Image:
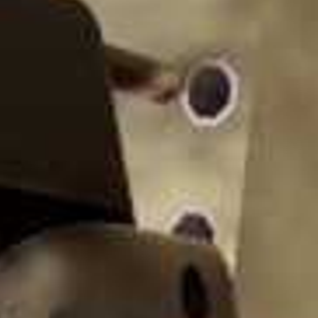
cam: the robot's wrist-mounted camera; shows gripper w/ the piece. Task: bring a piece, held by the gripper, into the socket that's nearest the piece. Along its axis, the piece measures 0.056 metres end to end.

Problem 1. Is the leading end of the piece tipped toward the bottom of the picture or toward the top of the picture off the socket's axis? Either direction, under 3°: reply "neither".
neither
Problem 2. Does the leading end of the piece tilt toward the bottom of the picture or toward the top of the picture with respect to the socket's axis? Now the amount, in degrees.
down, 1°
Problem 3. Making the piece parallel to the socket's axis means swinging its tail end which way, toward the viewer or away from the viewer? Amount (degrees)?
toward, 2°
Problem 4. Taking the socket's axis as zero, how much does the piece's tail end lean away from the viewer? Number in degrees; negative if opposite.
2
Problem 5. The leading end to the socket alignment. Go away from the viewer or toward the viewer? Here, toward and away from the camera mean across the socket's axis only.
toward
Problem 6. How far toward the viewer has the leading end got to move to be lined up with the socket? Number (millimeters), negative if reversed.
4.9
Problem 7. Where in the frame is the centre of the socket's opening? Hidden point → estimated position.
x=209, y=91
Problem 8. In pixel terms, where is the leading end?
x=164, y=84
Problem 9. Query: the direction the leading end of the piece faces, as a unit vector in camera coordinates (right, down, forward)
[0.61, 0.32, 0.72]
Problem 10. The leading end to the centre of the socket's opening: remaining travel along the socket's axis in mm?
1.5 mm
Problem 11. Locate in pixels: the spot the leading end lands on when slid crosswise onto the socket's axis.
x=200, y=89
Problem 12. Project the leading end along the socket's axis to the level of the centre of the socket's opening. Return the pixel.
x=173, y=86
